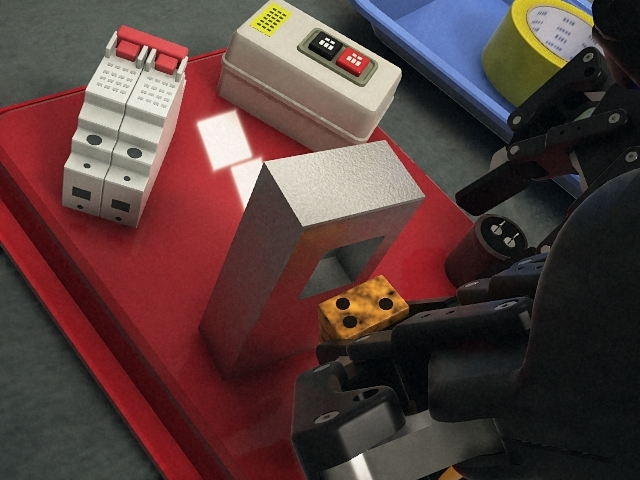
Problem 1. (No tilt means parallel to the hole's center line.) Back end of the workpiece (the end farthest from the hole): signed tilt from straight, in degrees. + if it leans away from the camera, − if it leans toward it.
-13°
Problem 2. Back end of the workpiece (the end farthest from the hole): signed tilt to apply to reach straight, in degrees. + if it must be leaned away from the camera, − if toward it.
13°
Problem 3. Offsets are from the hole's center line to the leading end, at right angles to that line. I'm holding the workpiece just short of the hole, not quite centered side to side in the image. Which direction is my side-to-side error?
Leftward.
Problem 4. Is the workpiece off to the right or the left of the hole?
It's off to the left.
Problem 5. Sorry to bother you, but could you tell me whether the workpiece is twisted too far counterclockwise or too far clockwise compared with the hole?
Counterclockwise
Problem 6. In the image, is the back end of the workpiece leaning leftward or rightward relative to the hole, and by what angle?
Rightward, 6°
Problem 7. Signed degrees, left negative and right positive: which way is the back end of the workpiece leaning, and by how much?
+6°
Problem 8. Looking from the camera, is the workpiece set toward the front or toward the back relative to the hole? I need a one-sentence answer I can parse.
It is set toward the back.
